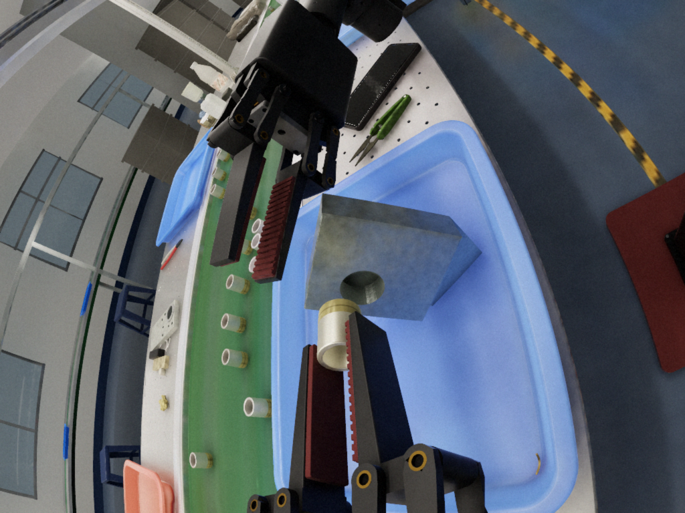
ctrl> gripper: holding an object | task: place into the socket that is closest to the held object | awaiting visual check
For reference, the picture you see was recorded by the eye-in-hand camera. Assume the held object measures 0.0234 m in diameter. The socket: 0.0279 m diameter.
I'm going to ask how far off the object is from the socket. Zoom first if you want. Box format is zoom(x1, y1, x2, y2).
zoom(250, 220, 410, 380)
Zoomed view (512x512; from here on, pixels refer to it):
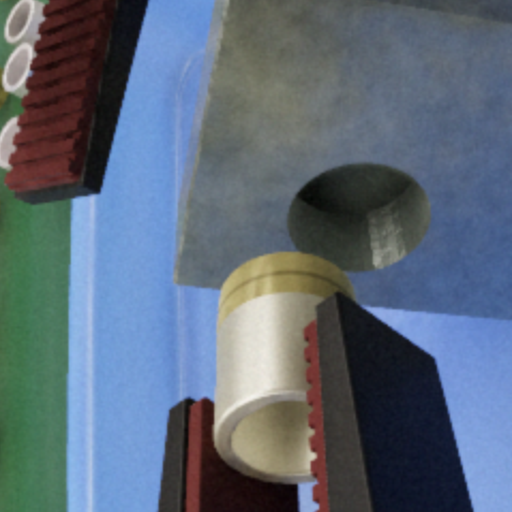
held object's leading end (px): [287, 302]
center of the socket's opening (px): [359, 220]
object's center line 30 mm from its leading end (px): [291, 440]
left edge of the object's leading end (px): [219, 307]
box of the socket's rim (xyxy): [287, 162, 430, 272]
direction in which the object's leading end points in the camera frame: [-0.03, -0.56, 0.83]
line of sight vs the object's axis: 44 degrees

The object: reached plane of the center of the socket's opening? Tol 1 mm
no
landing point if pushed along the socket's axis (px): [282, 199]
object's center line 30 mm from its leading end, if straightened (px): [295, 442]

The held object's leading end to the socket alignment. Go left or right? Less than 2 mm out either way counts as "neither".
right

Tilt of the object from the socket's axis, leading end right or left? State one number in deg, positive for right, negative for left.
1

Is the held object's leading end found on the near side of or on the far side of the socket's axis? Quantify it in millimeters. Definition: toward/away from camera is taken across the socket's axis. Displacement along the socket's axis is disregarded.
near side, 7.1 mm

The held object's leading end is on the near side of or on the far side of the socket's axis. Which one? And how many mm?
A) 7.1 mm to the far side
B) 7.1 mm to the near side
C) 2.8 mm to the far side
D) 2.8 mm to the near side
B
